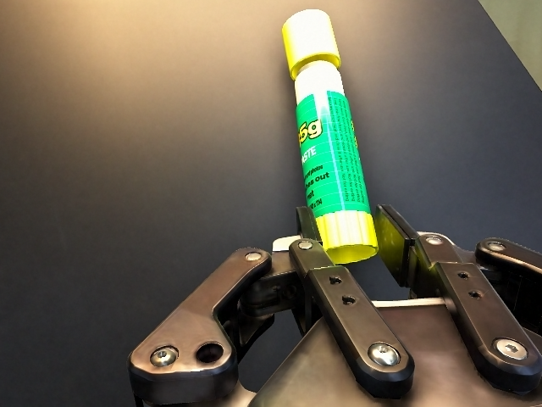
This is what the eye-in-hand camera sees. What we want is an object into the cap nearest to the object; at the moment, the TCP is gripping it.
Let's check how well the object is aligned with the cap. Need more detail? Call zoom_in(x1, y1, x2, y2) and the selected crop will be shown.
zoom_in(230, 20, 490, 280)
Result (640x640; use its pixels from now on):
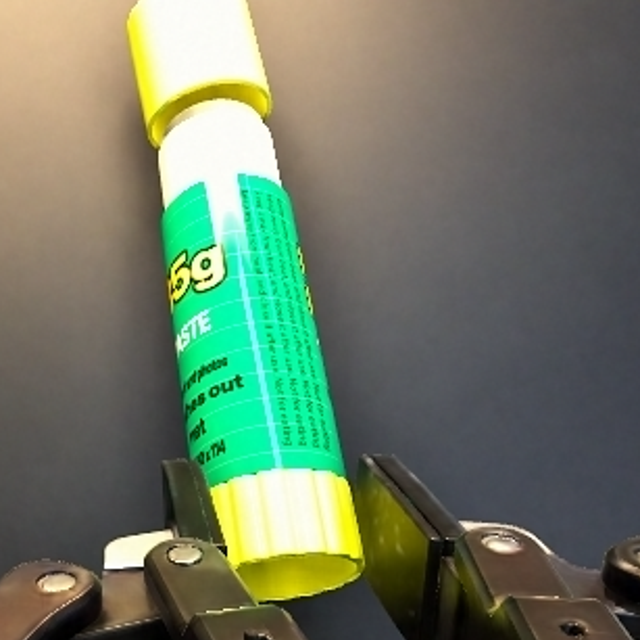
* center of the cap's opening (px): [209, 120]
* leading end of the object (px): [212, 137]
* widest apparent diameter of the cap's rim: 118 px
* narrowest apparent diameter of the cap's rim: 64 px
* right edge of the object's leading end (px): [263, 124]
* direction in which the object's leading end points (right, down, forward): [-0.07, -0.90, 0.43]
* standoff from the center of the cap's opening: 4 mm
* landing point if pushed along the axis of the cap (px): [209, 124]
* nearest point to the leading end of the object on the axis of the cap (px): [212, 134]

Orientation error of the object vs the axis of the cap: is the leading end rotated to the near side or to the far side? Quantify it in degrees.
far side, 12°

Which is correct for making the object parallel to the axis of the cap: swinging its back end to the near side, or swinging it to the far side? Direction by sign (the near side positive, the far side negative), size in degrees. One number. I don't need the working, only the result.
-12

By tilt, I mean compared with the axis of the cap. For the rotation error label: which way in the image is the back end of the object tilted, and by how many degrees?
Left, 3°

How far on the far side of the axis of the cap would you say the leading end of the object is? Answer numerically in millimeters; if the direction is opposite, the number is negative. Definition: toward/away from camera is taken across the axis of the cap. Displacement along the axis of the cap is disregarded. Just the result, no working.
2

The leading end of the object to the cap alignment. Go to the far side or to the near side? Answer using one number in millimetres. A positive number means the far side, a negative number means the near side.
-2
